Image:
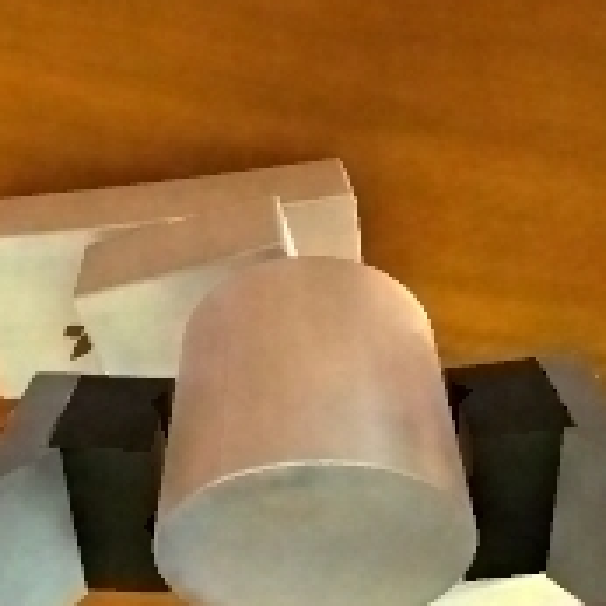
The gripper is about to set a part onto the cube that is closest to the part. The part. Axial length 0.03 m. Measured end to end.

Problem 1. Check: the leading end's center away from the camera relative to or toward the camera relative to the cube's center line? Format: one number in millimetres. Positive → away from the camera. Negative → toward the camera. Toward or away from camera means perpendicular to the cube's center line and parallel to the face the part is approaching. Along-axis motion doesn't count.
-10.3
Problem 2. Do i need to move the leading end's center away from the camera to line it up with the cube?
Yes
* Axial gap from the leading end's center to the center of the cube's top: 14.4 mm
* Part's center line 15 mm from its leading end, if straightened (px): (324, 437)
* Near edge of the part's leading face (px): (300, 253)
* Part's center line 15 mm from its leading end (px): (311, 447)
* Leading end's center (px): (307, 353)
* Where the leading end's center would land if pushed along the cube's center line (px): (295, 290)
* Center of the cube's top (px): (211, 360)
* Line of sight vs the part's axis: 41.6 degrees
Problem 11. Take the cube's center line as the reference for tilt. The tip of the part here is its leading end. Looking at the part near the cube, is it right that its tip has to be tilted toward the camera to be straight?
No
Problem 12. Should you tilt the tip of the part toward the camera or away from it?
away
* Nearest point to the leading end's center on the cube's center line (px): (213, 428)
